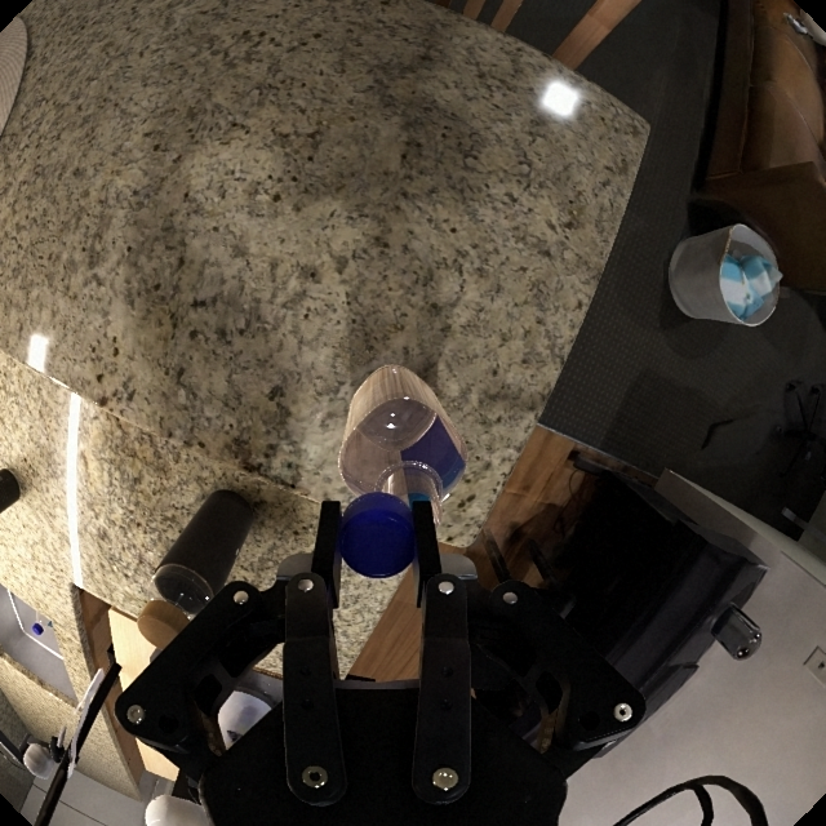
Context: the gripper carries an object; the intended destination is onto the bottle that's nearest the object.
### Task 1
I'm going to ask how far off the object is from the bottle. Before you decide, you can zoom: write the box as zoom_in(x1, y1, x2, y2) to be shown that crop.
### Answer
zoom_in(300, 430, 490, 620)
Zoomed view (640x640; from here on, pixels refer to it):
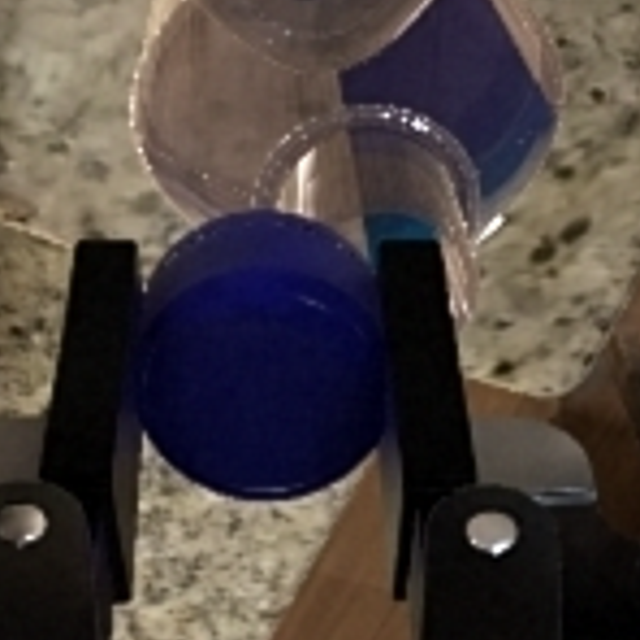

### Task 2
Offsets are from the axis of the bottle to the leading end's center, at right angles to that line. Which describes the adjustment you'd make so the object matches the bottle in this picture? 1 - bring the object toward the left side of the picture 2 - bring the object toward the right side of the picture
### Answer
2
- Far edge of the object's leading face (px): (277, 431)
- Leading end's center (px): (264, 324)
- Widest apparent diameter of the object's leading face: 247 px
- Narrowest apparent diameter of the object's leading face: 222 px
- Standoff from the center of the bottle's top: 0.81 cm

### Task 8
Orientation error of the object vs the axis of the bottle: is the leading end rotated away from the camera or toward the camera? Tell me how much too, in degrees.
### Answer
Away, 8 degrees
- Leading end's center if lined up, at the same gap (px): (387, 322)
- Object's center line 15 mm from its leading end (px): (264, 381)

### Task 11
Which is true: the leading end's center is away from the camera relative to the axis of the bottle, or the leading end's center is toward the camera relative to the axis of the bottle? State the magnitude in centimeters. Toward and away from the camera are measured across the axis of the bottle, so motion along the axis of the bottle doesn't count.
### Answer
Toward, 0.15 cm

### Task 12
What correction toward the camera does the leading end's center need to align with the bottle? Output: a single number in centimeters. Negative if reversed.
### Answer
-0.15
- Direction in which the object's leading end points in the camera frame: [-0.08, -0.14, 0.99]
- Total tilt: 8 degrees
